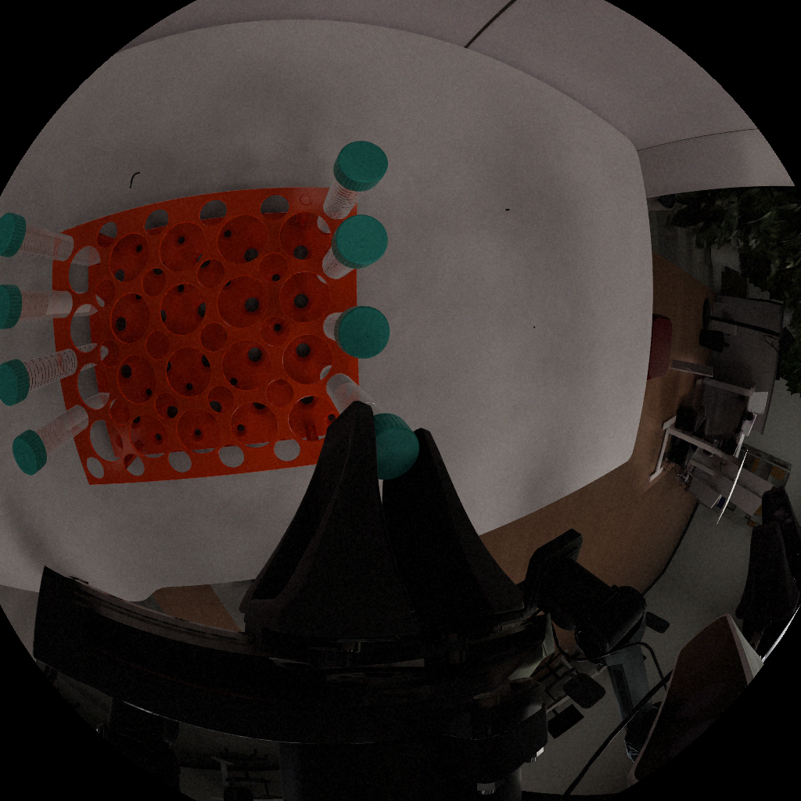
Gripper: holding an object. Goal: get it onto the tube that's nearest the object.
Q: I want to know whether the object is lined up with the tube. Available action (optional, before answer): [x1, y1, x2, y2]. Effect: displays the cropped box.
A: [310, 360, 440, 490]
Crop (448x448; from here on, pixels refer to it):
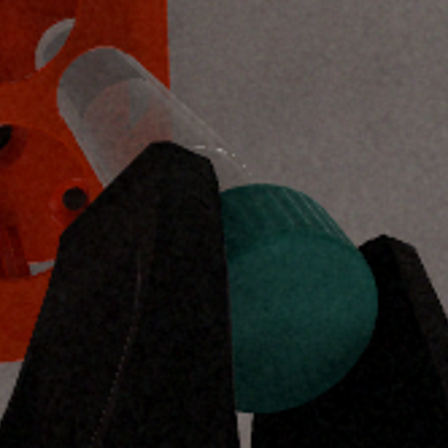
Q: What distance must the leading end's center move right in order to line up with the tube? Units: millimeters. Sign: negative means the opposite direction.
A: 0.1
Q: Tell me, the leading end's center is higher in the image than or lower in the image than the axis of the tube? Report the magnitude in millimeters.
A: lower, 0.4 mm
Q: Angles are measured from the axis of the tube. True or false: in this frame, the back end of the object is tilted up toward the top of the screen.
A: False
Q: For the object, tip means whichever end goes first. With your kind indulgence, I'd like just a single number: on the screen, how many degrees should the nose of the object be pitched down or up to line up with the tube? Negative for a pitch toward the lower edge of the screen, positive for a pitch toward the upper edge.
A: -7.1°
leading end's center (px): [246, 275]
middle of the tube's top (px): [194, 206]
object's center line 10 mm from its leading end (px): [279, 326]
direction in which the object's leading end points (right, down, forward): [-0.37, -0.38, 0.85]
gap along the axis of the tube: 21.4 mm
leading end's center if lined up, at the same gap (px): [247, 272]
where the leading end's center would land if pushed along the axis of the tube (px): [194, 209]
